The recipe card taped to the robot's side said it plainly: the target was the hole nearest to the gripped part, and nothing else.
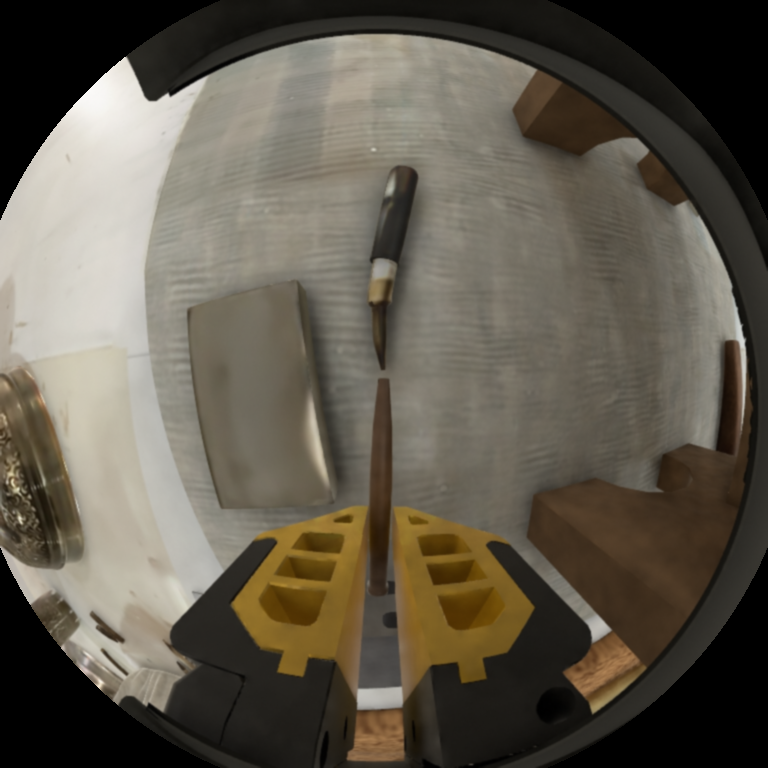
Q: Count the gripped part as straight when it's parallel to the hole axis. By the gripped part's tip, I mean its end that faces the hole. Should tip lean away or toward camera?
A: toward

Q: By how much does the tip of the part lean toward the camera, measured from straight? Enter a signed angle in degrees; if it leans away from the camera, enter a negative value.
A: -10°

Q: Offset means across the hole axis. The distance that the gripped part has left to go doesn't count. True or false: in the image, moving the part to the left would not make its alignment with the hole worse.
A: False
